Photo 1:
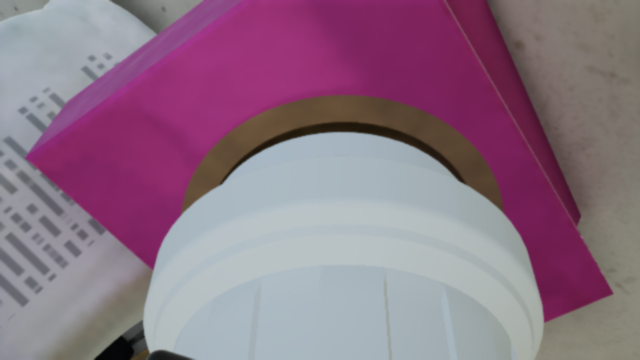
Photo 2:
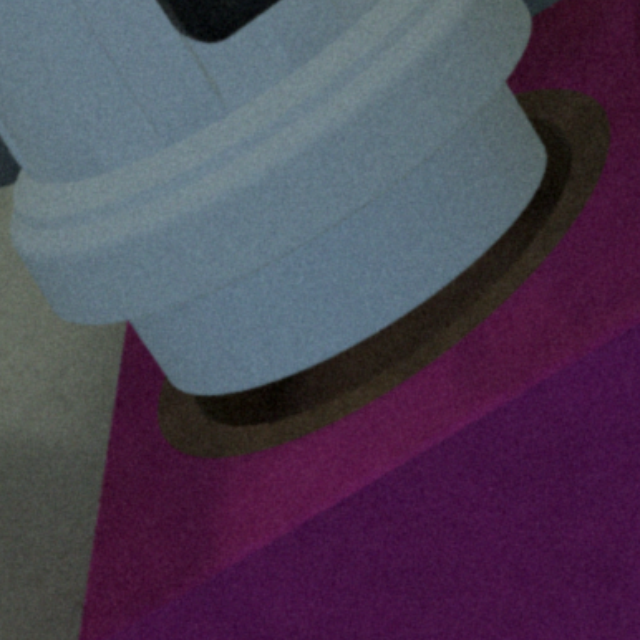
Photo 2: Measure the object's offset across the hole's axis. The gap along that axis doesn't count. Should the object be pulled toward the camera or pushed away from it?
pushed

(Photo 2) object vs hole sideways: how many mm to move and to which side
2.0 mm, right

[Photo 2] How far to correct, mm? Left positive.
-2.0 mm

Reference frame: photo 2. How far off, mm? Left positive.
2.0 mm

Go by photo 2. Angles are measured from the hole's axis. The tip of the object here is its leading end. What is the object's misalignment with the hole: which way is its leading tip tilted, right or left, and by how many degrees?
Left, 5 degrees

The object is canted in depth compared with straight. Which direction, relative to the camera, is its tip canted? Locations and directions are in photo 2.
Toward the camera
